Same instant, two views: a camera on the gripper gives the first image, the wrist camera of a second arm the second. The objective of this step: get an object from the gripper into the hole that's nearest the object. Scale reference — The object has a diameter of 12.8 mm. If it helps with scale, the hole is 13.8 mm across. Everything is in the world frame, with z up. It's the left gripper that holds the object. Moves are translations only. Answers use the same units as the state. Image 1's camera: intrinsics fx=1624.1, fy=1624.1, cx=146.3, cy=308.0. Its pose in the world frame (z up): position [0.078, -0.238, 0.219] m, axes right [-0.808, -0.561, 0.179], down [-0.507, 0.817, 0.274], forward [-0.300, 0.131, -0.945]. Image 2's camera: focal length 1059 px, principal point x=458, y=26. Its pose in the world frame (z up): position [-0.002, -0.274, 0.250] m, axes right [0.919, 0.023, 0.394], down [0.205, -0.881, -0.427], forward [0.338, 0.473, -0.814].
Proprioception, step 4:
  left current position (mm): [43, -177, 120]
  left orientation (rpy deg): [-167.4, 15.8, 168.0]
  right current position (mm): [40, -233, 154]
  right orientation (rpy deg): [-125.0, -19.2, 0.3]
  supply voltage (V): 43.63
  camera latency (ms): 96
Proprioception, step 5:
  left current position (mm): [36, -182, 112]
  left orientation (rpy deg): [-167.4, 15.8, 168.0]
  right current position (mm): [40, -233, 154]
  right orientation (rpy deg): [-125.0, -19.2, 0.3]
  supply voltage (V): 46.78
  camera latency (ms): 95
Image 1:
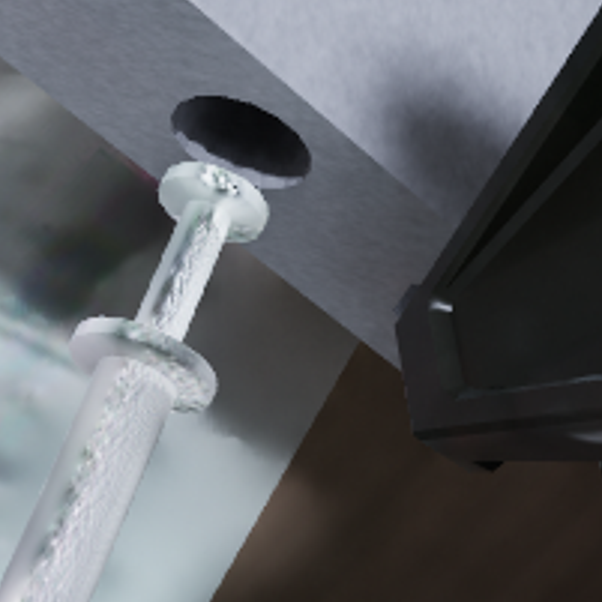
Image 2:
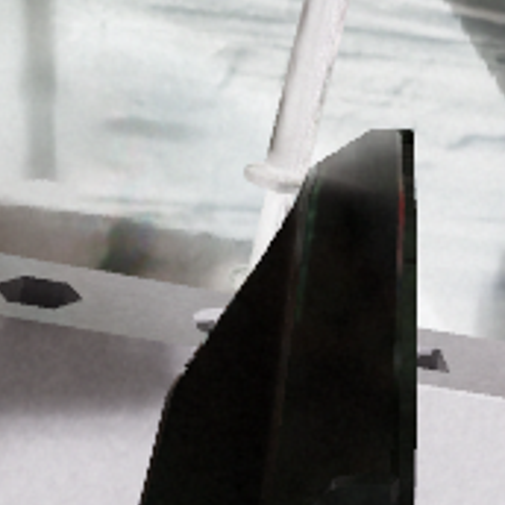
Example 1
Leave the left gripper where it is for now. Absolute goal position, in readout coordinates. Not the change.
[36, -182, 112]
